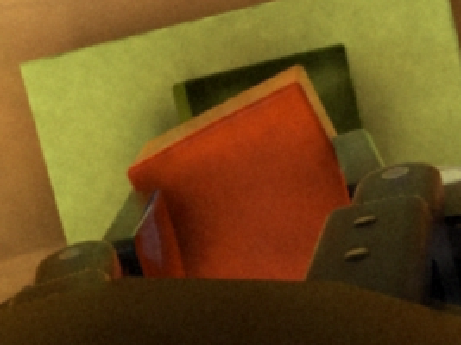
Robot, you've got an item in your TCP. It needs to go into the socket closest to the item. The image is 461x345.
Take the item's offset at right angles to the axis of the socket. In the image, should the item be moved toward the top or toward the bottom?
Top
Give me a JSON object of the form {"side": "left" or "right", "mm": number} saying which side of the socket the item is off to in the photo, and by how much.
{"side": "left", "mm": 3.2}
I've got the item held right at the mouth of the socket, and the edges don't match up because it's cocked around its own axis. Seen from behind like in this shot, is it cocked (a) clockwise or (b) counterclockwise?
b
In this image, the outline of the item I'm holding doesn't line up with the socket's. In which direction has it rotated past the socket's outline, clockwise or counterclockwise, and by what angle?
Counterclockwise, 14°.
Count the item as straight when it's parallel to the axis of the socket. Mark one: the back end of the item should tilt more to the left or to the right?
left
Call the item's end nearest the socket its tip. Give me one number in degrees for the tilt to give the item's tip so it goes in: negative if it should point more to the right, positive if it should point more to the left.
-2°
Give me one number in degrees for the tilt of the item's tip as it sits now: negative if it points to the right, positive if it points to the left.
+2°
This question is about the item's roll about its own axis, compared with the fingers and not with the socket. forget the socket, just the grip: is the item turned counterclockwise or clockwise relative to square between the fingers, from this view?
counterclockwise
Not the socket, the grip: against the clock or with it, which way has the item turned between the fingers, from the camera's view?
against
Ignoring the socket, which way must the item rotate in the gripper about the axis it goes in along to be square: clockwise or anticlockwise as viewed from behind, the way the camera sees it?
clockwise
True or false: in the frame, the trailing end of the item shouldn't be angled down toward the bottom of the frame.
True
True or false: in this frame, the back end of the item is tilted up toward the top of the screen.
False
